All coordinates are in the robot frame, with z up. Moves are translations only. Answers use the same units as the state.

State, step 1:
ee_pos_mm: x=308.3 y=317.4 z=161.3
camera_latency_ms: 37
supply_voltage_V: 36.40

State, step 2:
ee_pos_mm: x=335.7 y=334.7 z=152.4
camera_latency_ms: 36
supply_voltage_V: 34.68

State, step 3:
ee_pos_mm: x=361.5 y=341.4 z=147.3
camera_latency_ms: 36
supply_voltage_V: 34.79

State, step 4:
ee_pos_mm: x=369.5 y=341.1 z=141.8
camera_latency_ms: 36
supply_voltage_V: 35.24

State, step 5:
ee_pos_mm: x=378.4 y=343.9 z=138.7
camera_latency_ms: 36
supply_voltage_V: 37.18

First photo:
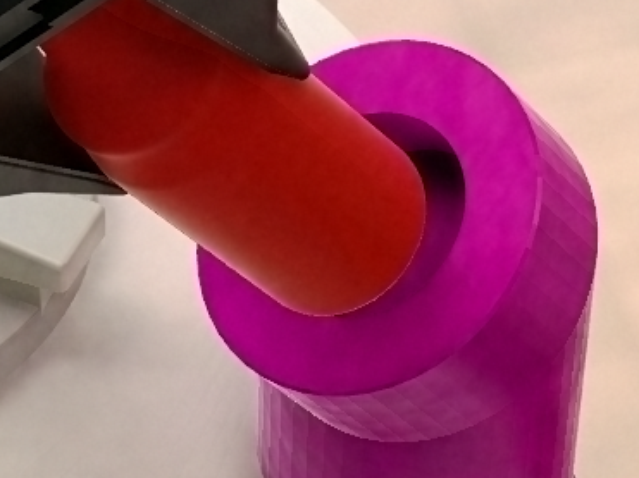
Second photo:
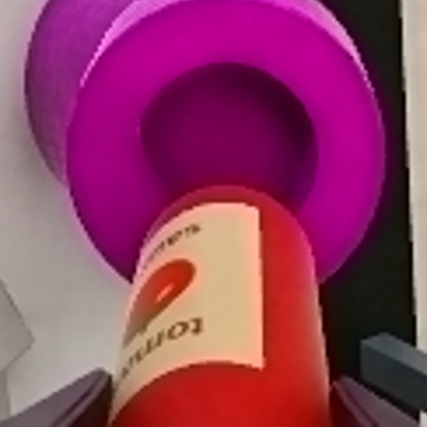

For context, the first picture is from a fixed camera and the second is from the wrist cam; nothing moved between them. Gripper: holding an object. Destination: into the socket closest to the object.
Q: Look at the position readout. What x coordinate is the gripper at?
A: 378.4

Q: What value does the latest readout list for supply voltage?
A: 37.18 V
